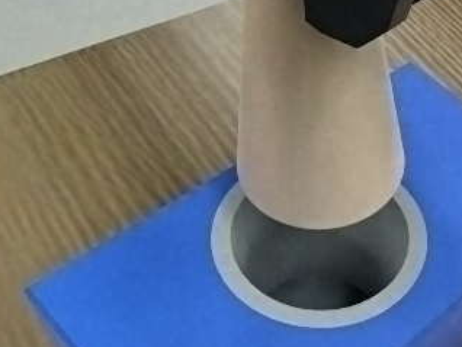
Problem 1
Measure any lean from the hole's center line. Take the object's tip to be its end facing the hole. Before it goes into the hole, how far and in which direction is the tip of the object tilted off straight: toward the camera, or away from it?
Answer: 3° away from the camera

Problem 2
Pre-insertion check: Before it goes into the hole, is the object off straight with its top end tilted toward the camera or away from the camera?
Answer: Its top end is tilted 3° toward the camera.

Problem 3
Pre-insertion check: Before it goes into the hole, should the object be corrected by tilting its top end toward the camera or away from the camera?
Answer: Its top end should be tilted 3° away from the camera.

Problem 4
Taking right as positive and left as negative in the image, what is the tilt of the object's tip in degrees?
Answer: 4°

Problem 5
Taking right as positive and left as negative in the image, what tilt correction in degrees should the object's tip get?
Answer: -4°
